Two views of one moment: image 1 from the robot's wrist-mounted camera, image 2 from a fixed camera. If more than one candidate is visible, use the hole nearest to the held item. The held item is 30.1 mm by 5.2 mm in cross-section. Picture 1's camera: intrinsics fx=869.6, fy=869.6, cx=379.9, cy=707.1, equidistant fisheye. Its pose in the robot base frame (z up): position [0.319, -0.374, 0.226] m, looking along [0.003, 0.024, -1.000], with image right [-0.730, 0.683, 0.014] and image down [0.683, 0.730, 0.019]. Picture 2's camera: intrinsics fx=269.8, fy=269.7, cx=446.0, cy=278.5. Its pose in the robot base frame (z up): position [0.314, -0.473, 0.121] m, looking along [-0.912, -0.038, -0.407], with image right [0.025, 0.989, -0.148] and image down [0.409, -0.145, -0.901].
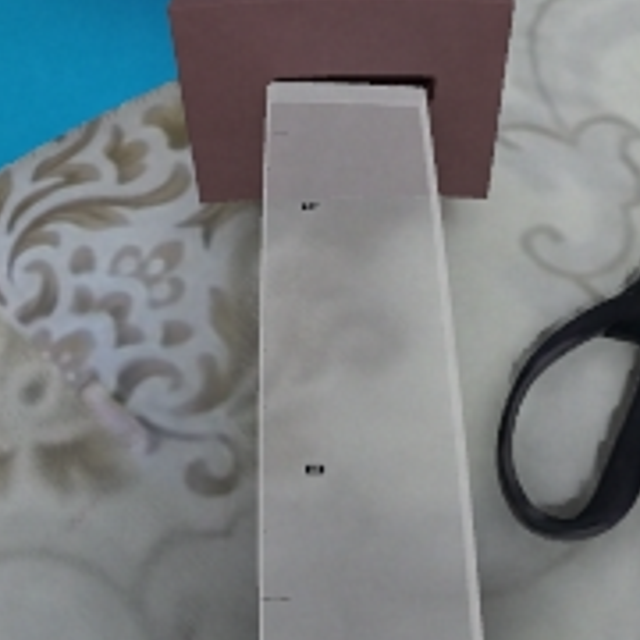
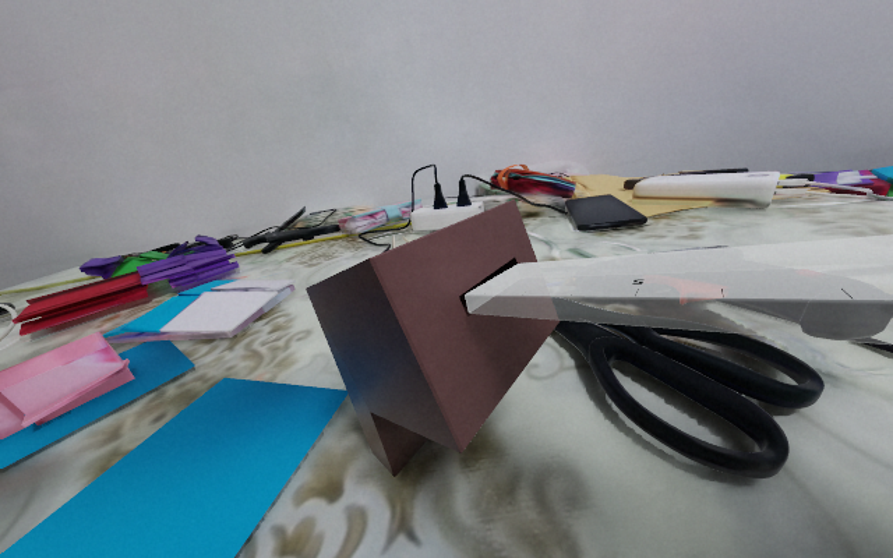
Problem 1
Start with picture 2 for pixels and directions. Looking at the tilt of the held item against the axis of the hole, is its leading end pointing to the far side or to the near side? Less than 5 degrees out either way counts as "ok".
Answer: ok
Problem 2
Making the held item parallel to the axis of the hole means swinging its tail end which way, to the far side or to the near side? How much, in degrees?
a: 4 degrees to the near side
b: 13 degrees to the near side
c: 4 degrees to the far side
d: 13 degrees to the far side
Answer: a
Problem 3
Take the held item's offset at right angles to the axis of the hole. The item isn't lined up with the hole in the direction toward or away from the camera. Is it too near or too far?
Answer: Too near
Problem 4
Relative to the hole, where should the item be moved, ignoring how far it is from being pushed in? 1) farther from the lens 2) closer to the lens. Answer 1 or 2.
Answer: 1
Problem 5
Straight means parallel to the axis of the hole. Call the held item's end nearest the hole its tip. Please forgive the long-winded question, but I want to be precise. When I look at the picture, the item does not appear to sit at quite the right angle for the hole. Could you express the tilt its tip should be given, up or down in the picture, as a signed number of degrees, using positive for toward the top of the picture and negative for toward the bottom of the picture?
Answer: -8°
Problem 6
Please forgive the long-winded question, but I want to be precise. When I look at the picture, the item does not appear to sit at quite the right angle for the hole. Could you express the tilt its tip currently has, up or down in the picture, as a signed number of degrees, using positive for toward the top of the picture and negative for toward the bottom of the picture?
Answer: +8°
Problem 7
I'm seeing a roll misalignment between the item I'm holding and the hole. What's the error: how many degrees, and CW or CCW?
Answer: 5° CW
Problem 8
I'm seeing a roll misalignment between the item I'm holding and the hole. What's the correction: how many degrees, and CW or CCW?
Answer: 5° CCW
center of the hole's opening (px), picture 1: (355, 88)
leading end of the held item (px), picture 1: (345, 92)
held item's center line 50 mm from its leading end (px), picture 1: (354, 279)
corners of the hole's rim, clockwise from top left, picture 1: (274, 77), (436, 76), (434, 101), (276, 102)
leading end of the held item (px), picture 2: (495, 285)
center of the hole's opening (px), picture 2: (494, 283)
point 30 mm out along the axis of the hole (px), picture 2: (601, 263)
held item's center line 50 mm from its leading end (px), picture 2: (751, 281)
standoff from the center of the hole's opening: 1.7 mm
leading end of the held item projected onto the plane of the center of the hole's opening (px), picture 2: (491, 286)
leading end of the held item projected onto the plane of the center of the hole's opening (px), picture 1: (345, 88)
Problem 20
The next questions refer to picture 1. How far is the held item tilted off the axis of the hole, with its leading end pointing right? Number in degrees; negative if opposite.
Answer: -1
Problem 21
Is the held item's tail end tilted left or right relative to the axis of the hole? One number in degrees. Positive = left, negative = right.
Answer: -1
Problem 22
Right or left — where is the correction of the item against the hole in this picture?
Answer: Right
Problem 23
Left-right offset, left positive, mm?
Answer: 1.9 mm
